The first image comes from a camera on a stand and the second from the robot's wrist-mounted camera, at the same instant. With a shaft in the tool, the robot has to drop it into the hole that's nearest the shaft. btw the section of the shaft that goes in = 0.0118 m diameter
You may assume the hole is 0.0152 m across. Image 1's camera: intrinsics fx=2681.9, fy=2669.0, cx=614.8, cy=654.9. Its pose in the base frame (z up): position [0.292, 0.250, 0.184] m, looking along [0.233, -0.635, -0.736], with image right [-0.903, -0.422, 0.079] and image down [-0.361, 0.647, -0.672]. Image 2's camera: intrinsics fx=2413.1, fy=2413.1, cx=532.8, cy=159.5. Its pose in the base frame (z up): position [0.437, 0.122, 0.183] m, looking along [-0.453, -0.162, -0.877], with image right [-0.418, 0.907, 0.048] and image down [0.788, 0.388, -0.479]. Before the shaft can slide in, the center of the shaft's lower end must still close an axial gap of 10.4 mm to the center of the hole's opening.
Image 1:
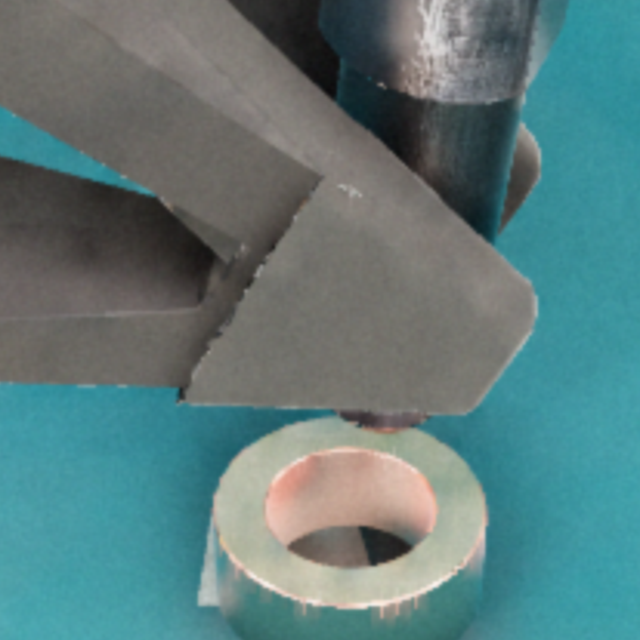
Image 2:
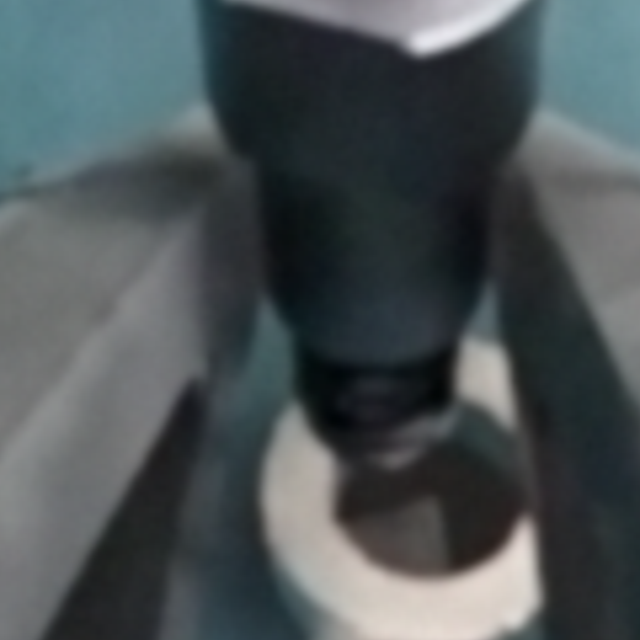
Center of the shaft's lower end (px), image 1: (376, 397)
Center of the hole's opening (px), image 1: (350, 507)
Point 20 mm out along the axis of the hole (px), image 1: (351, 342)
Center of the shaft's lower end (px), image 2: (379, 406)
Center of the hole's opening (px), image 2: (429, 484)
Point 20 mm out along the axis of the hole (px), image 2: (432, 379)
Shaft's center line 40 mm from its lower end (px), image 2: (375, 74)
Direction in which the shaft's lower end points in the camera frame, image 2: [-0.05, 0.57, 0.82]
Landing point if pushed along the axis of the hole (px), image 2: (380, 459)
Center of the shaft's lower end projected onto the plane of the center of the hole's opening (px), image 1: (374, 480)

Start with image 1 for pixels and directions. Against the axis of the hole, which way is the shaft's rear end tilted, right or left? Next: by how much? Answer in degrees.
Right, 6.2°

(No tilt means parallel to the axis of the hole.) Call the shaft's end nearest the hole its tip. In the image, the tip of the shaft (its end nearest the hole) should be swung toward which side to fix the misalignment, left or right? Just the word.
right

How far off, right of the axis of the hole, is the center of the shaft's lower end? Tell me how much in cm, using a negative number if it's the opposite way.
0.22

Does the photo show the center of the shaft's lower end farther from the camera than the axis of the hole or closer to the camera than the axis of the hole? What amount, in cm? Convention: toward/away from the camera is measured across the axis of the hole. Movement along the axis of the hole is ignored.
Farther, 0.36 cm

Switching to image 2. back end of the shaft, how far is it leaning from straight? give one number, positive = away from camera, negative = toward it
+6.2°

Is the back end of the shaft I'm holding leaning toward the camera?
No.
